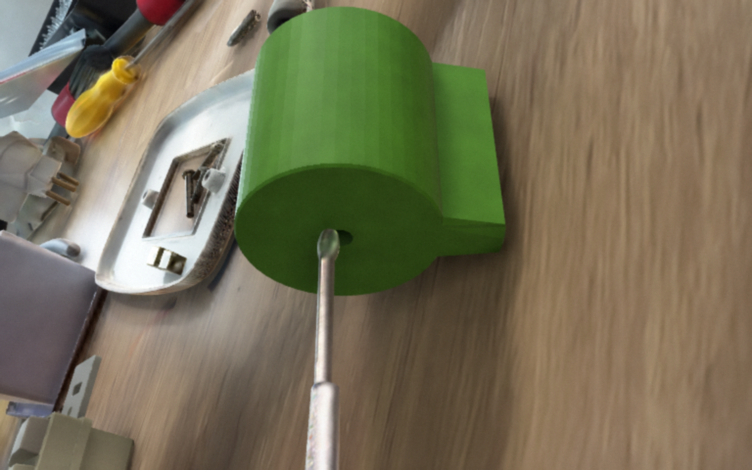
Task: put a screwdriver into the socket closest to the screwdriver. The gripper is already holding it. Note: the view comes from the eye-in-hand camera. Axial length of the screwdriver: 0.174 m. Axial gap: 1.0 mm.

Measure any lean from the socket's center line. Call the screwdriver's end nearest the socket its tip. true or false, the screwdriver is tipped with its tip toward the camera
false

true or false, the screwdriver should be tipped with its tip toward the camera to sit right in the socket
true

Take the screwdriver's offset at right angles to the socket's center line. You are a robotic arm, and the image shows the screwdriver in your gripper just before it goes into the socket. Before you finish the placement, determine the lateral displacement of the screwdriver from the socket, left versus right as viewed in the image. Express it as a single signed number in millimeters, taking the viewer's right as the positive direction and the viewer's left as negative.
-2.0 mm

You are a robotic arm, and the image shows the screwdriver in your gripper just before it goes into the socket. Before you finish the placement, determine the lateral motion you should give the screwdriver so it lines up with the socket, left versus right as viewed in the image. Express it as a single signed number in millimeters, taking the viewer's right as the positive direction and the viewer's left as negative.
+2.0 mm

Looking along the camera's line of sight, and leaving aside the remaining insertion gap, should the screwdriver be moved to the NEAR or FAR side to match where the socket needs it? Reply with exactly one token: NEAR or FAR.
FAR

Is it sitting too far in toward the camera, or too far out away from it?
Too far in toward the camera

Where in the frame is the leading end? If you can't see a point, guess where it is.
(329, 233)

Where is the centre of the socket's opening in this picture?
(339, 238)

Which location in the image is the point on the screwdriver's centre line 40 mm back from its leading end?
(320, 425)

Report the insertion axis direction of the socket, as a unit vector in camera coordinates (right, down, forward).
[0.00, -0.79, 0.62]

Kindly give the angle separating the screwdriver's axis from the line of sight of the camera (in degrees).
49.0°

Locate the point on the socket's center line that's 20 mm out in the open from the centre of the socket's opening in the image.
(337, 326)

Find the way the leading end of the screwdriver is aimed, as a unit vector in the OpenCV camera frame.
[0.00, -0.75, 0.66]

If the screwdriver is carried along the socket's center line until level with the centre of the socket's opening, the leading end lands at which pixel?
(329, 229)

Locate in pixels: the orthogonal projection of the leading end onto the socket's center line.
(339, 242)
